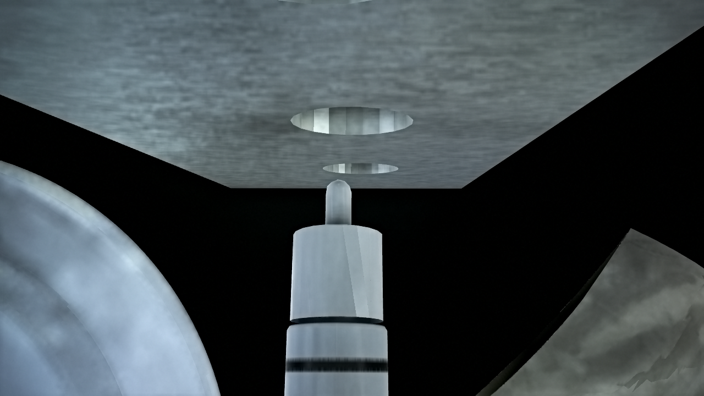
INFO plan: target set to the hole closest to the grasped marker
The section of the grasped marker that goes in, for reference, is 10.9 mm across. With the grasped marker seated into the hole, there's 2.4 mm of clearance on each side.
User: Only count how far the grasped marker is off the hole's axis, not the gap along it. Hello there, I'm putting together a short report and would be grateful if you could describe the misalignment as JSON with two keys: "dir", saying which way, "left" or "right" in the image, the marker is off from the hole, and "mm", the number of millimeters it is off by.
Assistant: {"dir": "left", "mm": 1.6}

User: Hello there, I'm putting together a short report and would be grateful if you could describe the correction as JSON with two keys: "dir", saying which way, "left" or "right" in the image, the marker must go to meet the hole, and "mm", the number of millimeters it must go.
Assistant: {"dir": "right", "mm": 1.6}

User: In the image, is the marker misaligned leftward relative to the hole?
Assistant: Yes

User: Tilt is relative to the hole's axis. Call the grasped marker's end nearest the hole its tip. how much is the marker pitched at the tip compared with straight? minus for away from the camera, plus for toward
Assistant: -13°

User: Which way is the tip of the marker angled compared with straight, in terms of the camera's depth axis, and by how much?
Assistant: Away from the camera, 13°

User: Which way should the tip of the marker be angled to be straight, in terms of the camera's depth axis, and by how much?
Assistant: Toward the camera, 13°
